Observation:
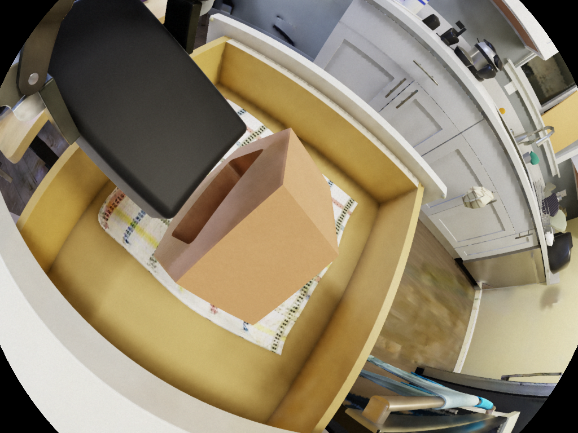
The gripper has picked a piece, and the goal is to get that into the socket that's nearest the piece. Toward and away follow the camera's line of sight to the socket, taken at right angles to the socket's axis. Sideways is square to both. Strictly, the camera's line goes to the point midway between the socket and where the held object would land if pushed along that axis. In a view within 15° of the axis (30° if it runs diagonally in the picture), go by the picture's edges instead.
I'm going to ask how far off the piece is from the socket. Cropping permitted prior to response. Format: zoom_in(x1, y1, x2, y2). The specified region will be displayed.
zoom_in(30, 70, 290, 330)
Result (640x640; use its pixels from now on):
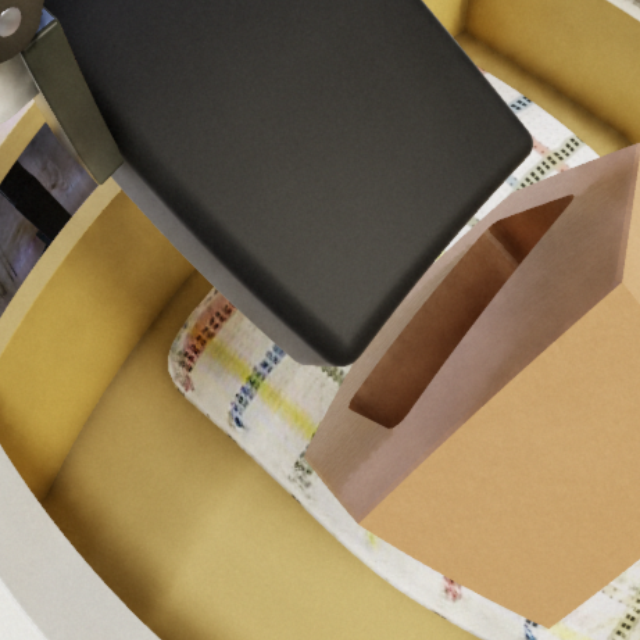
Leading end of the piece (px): (416, 257)
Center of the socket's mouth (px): (452, 302)
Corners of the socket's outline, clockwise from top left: (492, 222), (580, 191), (395, 431), (345, 407)
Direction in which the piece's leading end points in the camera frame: [0.54, 0.62, 0.57]
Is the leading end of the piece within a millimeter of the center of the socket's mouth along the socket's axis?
No
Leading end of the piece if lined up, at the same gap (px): (411, 261)
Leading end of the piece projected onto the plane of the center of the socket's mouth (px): (457, 299)
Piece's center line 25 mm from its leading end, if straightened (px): (349, 188)
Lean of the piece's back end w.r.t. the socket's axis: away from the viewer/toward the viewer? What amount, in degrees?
1° toward
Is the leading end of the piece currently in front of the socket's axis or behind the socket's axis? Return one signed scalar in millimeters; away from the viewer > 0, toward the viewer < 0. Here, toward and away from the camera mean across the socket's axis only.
-1.8
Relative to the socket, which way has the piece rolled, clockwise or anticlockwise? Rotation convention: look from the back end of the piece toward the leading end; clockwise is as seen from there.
Anticlockwise
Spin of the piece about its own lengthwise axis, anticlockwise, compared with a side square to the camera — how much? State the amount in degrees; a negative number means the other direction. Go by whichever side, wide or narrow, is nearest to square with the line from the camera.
23
